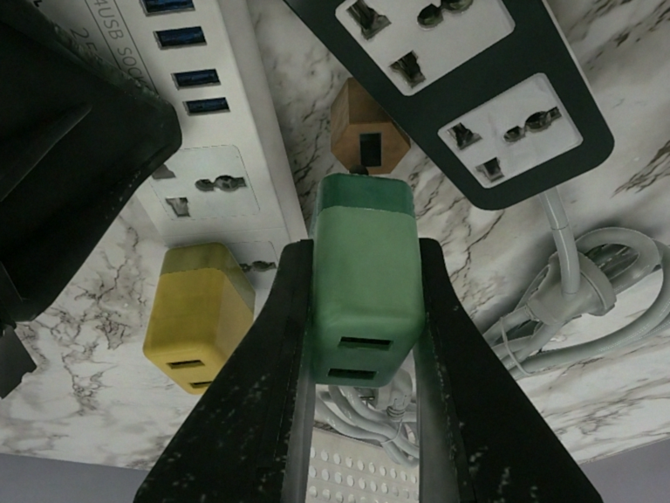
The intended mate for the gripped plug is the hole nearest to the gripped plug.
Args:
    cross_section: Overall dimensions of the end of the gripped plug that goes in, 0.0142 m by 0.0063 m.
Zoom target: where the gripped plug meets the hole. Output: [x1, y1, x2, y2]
[200, 80, 490, 370]
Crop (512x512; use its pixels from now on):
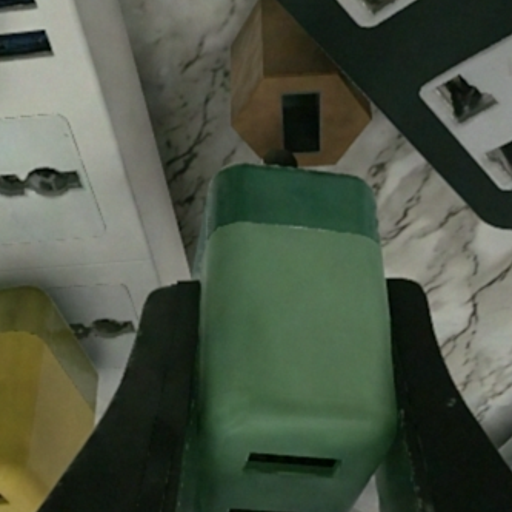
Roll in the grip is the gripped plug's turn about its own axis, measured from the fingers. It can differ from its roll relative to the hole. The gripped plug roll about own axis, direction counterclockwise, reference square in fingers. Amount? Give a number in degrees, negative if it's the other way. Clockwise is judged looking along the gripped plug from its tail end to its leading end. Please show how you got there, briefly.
Across its leading end, its midline runs from (258, 174) to (286, 177)
Square in the fingers, that would run from (257, 176) to (287, 176)
So it's rolled about 11° clockwise
=> -11
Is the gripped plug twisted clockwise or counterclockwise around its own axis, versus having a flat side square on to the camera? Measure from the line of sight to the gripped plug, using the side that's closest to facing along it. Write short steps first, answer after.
Across its leading end, its midline runs from (258, 174) to (286, 177)
Square to the camera, that would run from (257, 176) to (287, 175)
So it's rolled about 12° clockwise
=> clockwise
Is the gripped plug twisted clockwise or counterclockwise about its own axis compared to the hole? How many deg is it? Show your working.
Across its leading end, its midline runs from (258, 174) to (286, 177)
Matched to the hole, that would run from (258, 176) to (287, 175)
So it's rolled about 13° clockwise
=> clockwise, 13°
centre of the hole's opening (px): (301, 124)
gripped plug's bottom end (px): (272, 176)
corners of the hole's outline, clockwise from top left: (281, 94), (319, 92), (319, 151), (284, 153)
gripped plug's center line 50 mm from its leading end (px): (278, 419)
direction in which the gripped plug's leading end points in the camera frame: [0.00, -0.81, 0.59]
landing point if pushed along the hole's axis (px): (270, 126)
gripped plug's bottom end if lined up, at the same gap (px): (304, 173)
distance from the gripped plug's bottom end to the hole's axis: 5.8 mm
